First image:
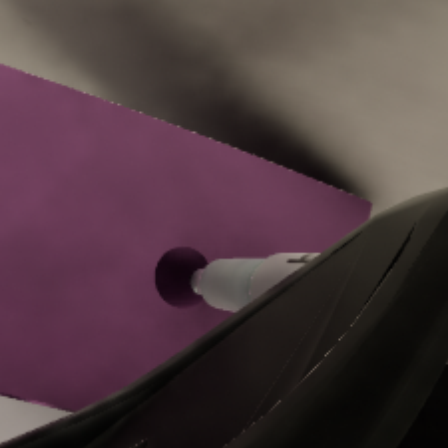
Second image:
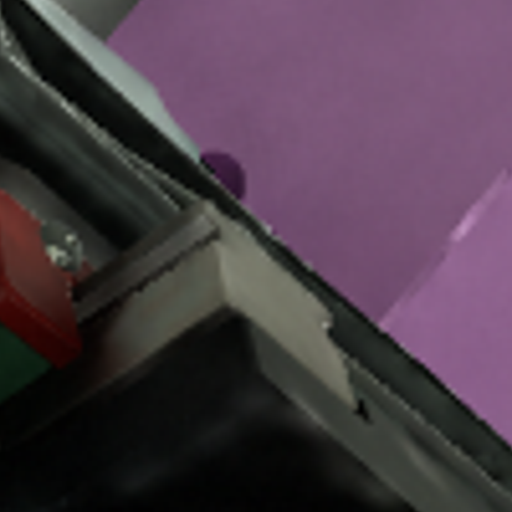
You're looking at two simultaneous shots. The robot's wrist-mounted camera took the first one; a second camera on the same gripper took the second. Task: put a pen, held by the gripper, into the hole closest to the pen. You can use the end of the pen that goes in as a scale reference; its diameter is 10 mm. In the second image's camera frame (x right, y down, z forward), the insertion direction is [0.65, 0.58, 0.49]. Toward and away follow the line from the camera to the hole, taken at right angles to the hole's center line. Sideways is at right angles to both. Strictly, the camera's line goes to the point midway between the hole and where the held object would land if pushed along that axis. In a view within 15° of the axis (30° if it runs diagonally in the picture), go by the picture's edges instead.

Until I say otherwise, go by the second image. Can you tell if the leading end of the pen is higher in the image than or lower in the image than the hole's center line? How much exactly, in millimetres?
Higher, 2.0 mm
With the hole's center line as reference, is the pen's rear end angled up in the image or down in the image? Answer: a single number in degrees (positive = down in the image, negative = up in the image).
2
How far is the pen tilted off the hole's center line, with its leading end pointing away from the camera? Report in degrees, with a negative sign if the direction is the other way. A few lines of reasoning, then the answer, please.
Leading end at (206, 183)
10 mm back along its center line: (137, 131)
If it were straight, that would be at (136, 123)
The difference has a component of 5.4 px closer to the camera
At about 7.36 px/mm, that's 5.4 / 7.36 = 0.7 mm
Its rear end leans asin(0.7 / 10) = 4° that way, so its leading end points farther from the camera
Answer: 4
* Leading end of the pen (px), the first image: (194, 280)
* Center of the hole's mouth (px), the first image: (183, 277)
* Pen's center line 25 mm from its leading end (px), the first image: (256, 287)
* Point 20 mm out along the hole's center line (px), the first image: (237, 273)
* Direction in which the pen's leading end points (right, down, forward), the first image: [-0.33, -0.08, 0.94]
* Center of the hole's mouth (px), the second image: (194, 203)
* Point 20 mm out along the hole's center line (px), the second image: (51, 81)
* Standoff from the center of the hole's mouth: 0.5 mm
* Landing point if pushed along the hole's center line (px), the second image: (209, 186)
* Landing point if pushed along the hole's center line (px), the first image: (193, 280)
